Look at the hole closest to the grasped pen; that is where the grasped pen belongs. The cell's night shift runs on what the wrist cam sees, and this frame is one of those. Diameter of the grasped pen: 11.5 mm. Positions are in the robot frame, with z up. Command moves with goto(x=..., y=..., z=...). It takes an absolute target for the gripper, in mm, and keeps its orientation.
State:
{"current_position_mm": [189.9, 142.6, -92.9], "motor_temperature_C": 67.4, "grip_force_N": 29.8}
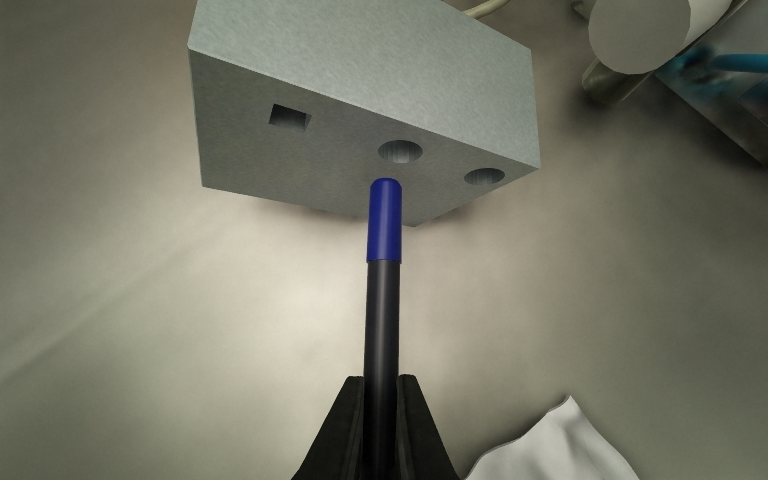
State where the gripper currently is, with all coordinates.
[189.9, 142.6, -92.9]

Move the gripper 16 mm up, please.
goto(x=189.9, y=142.6, z=-76.9)
